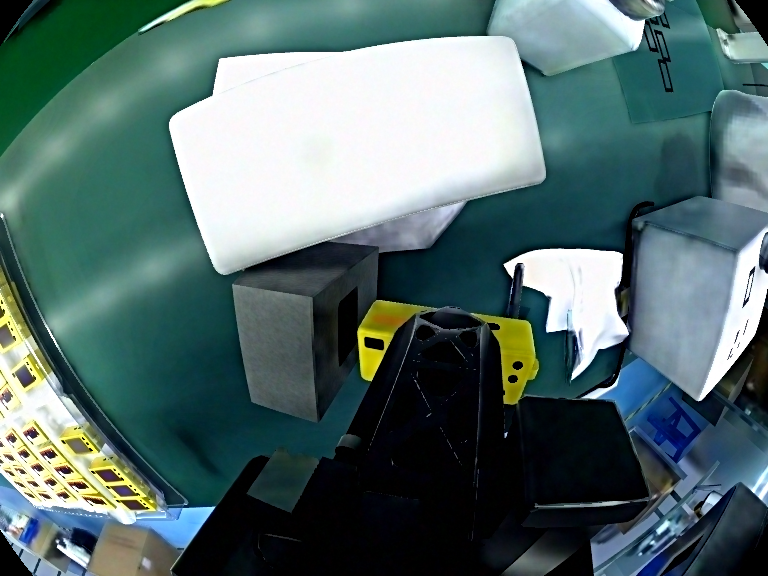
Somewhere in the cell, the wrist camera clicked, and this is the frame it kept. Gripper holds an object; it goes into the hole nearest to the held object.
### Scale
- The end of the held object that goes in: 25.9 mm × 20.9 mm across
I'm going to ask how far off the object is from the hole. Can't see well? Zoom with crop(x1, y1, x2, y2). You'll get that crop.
crop(240, 230, 550, 540)
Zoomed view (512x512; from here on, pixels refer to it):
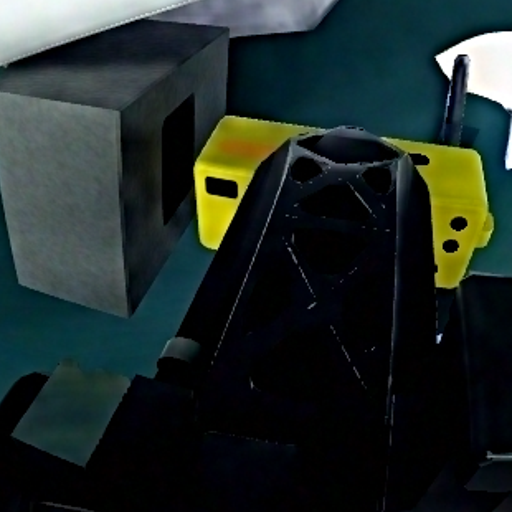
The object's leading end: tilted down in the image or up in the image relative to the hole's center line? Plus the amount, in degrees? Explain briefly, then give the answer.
Leading end at x=209, y=180
50 mm back along its center line: x=425, y=215
If it were straight, that would be at x=424, y=212
The difference has a component of 2.1 px down in the image
At about 4.48 px/mm, that's 2.1 / 4.48 = 0.5 mm
Its back end leans asin(0.5 / 50) = 1° that way, so its leading end points up in the image
=> 1° up
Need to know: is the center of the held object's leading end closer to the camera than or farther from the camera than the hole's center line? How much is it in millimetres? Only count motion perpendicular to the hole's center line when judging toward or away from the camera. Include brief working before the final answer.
Leading end at x=209, y=180, hole at x=179, y=157
Gap along the axis ≈ 10.3 mm
Pushed straight in, it lands at x=168, y=173
Its miss has a component of 8.4 px closer to the camera
Scale that way ≈ 1.26 px/mm
Offset = 8.4 / 1.26 = 6.7 mm
=> 6.7 mm closer
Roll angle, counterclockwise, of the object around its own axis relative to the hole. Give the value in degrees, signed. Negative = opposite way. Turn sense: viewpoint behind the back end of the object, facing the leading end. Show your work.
Across its leading end, its midline runs from x=206, y=136 to x=211, y=219
Matched to the hole, that would run from x=210, y=130 to x=208, y=225
So it's rolled about 11° counterclockwise
=> 11
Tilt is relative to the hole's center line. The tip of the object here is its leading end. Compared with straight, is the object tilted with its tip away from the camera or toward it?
It's tilted with its tip away from the camera.
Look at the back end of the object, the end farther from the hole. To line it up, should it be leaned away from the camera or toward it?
Away
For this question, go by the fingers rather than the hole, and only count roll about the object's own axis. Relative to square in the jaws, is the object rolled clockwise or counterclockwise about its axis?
counterclockwise
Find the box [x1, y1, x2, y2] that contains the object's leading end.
[190, 112, 224, 247]
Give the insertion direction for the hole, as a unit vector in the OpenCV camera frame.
[-0.97, -0.13, 0.21]
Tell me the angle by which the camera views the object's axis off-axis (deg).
74
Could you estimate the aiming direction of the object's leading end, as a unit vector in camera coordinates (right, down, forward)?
[-0.96, -0.13, 0.25]
